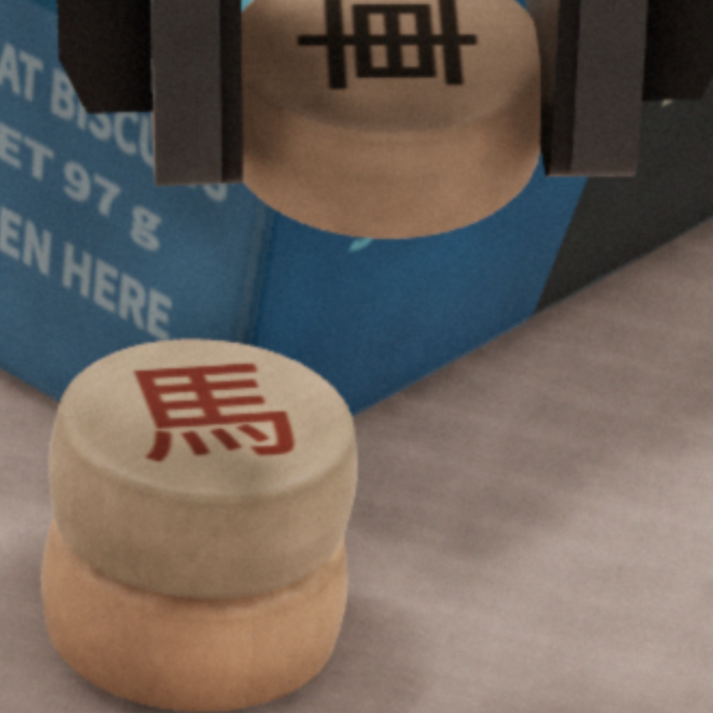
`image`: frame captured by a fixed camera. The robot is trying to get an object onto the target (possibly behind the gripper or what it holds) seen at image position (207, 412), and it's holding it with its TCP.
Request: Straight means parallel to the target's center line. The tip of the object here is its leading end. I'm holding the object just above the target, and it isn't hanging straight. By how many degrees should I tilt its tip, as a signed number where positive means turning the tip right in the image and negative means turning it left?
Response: -3°

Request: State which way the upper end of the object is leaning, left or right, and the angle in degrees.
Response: Left, 3 degrees

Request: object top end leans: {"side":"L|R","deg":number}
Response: {"side":"L","deg":3}

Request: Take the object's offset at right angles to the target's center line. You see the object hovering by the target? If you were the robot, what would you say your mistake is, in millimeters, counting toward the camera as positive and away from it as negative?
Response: +9 mm

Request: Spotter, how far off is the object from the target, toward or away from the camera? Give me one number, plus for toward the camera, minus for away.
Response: +9 mm

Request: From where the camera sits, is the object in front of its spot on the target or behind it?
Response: in front

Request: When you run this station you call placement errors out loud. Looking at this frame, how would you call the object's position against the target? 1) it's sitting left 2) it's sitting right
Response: 2

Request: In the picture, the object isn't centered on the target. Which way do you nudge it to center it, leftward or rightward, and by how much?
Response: Leftward, 12 mm

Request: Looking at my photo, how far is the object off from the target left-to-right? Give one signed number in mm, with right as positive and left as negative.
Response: +12 mm

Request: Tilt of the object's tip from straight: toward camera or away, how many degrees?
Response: Away, 6°
